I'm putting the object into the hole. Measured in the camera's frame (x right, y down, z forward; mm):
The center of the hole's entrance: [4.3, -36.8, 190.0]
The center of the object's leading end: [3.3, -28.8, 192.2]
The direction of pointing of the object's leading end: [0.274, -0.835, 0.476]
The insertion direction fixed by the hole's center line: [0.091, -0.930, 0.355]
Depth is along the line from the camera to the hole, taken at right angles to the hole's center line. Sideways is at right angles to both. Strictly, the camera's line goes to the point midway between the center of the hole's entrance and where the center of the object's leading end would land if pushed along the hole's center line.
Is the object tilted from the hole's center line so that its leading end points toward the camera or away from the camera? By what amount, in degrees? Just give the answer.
Away, 8°
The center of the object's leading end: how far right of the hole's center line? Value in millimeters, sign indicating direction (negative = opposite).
-0.3
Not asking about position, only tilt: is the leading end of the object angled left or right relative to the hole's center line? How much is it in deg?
Right, 11°
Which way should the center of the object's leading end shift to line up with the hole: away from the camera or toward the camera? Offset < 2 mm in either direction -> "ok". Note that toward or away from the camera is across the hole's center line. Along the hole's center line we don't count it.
Toward
